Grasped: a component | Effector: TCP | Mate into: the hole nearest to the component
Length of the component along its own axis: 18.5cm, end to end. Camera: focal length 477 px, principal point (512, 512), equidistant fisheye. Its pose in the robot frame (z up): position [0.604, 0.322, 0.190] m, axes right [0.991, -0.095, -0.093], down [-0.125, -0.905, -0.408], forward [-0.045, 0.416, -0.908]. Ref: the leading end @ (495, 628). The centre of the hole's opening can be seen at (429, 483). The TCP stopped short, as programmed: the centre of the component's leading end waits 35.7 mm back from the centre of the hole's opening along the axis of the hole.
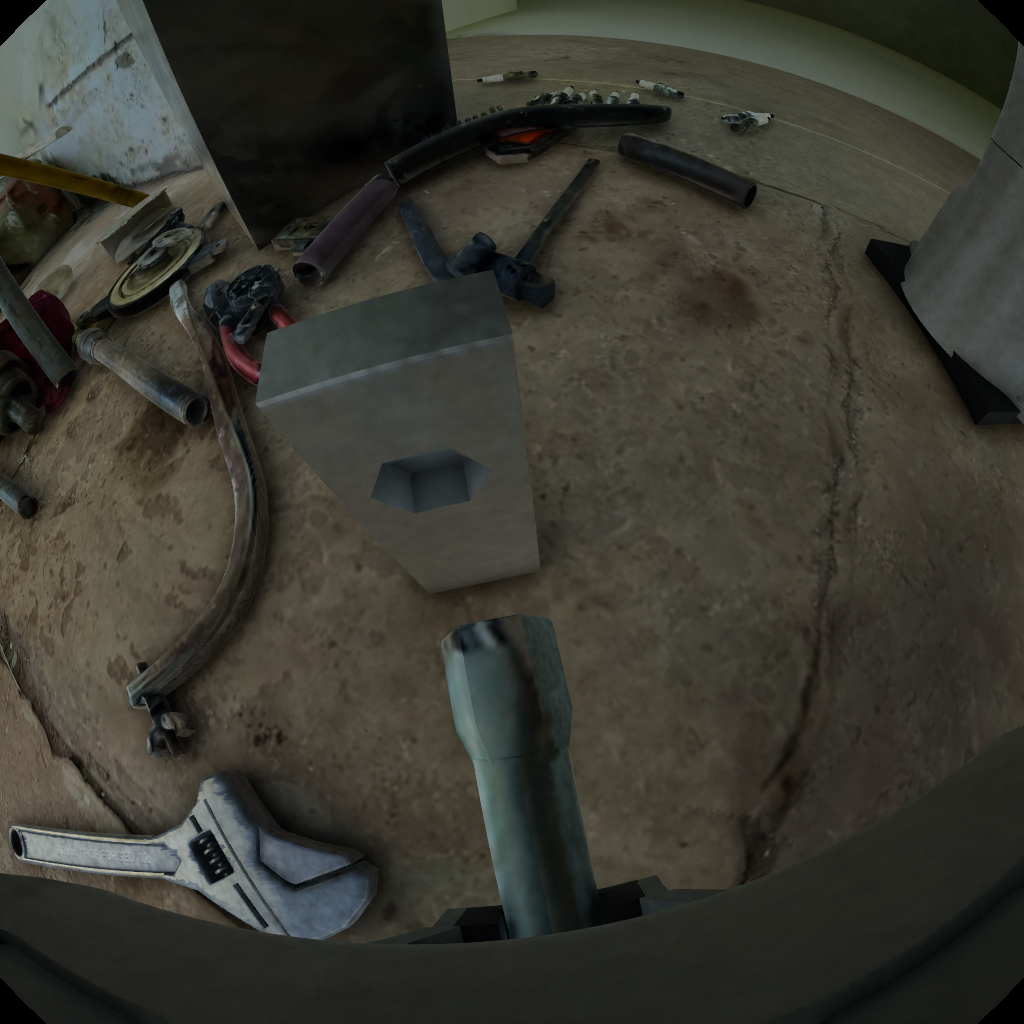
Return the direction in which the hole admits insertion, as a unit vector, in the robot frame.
[-0.10, 0.99, 0.00]

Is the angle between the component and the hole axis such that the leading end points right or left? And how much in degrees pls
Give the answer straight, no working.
right, 1°

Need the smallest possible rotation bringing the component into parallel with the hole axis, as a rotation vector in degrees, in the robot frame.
[0, 0, 1]

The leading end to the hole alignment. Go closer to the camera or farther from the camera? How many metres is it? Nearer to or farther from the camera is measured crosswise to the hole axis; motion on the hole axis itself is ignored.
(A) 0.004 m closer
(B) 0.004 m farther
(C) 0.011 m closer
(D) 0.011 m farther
C

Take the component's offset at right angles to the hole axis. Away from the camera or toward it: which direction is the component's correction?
Toward the camera.

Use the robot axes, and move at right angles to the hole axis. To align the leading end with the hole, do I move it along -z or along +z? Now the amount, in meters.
+z, 0.012 m

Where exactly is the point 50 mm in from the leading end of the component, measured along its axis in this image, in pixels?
(534, 834)

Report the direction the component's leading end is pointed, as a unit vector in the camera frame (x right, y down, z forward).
[-0.18, -0.89, 0.42]

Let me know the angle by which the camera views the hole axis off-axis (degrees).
60°

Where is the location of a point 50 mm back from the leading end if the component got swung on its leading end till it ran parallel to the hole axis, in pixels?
(537, 833)

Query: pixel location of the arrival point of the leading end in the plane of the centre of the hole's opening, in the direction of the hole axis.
(470, 497)

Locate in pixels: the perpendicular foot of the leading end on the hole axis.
(451, 626)
